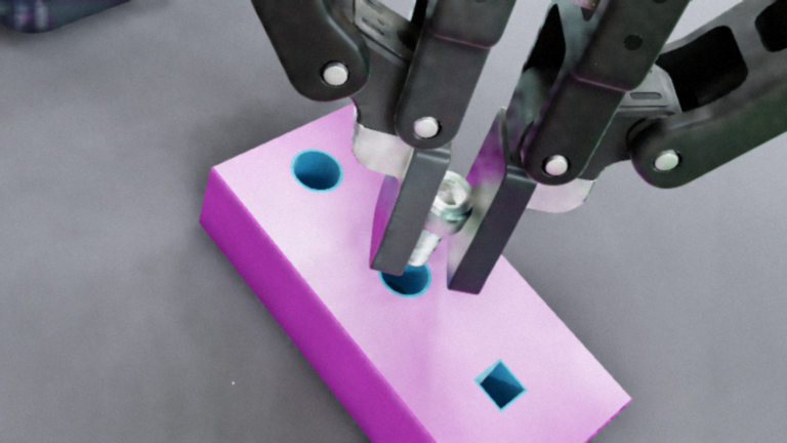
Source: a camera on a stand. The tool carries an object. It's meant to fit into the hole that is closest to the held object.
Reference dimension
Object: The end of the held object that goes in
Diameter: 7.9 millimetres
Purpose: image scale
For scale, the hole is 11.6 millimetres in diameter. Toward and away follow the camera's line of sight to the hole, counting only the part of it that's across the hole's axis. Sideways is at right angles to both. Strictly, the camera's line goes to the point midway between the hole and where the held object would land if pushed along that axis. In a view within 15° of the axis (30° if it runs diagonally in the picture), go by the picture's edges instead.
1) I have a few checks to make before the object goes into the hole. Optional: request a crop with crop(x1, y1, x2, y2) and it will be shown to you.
crop(320, 170, 510, 360)
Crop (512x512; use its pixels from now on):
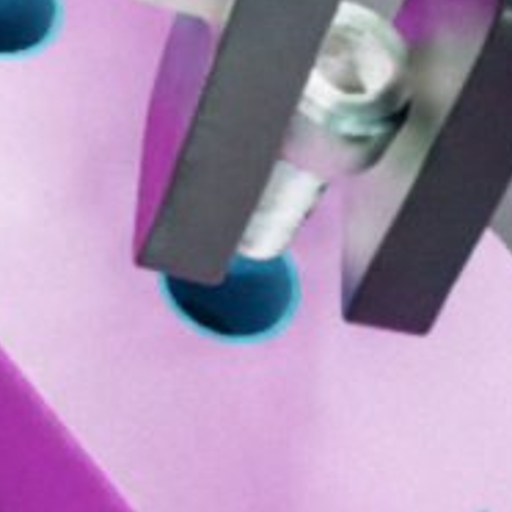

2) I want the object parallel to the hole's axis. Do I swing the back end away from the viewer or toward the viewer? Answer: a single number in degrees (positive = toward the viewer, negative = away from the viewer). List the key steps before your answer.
If it were straight, the object would be seen about 38° from end-on
It's seen about 38° from end-on
Its back end leans 38 - 38 = 0°
Answer: 0

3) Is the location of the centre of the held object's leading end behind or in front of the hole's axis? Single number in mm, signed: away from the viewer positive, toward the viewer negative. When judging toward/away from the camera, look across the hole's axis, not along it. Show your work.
Bottom at (252, 218), hole at (228, 277)
Gap along the axis ≈ 5.5 mm
Pushed straight in, it lands at (232, 251)
Its miss has a component of 24.1 px away from the viewer
Scale that way ≈ 9.3 px/mm
Offset = 24.1 / 9.3 = 2.6 mm
Answer: 2.6

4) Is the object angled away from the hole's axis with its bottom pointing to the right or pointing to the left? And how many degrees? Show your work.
Bottom at (252, 218)
20 mm back along its center line: (333, 84)
If it were straight, that would be at (330, 85)
The difference has a component of 2.3 px to the right
At about 12.67 px/mm, that's 2.3 / 12.67 = 0.2 mm
Its back end leans asin(0.2 / 20) = 1° that way, so its bottom points to the left
Answer: left, 1°
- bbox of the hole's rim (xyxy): [163, 219, 292, 336]
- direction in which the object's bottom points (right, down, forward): [-0.31, 0.55, 0.78]
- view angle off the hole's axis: 36°
